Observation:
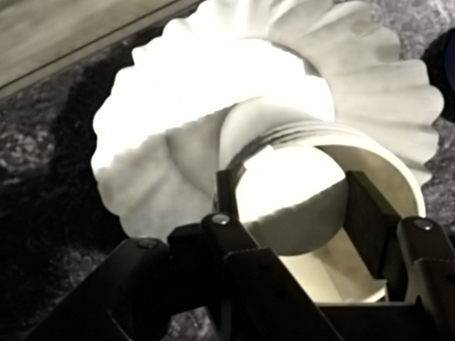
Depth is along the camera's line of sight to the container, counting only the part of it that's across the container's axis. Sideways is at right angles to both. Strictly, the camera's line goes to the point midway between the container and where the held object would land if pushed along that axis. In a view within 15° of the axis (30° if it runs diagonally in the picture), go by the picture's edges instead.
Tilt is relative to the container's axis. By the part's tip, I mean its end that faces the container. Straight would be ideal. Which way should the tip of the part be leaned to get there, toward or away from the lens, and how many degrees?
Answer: Toward the lens, 3°
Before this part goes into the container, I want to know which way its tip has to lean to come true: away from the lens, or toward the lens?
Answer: Toward the lens
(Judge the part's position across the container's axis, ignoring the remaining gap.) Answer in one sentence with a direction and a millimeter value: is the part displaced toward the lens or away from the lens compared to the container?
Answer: It is displaced 25.0 mm toward the lens.
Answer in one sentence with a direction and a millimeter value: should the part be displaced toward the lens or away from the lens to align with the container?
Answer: It should be displaced 25.0 mm away from the lens.
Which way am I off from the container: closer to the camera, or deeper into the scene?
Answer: Closer to the camera.
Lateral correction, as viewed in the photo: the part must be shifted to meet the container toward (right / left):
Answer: Right
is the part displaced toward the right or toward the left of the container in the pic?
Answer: toward the left
